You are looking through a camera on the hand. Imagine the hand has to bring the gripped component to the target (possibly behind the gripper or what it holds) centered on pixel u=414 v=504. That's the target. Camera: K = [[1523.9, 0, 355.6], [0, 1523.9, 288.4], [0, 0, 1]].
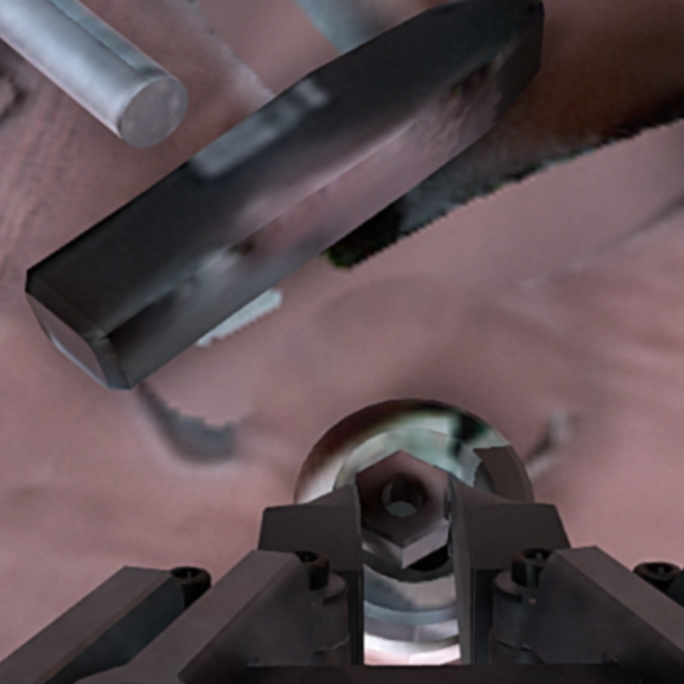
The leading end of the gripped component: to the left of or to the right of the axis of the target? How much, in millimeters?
left, 2.0 mm

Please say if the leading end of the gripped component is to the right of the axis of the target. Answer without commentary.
no

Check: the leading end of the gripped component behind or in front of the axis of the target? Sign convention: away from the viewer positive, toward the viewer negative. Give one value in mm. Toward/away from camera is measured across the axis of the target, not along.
-3.1

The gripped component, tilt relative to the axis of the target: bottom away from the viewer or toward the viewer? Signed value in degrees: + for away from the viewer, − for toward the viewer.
0

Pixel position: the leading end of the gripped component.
[400, 521]

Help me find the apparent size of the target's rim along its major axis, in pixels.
163 px

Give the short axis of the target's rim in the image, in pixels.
151 px

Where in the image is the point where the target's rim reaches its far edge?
[417, 429]

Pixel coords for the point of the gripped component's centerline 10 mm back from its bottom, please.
[402, 496]

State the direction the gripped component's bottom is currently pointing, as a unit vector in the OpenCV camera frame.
[0.01, 0.51, 0.86]

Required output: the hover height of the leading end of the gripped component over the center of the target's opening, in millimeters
0.2 mm

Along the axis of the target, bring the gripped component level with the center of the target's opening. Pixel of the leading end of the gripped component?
[400, 521]

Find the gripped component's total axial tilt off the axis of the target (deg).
0°
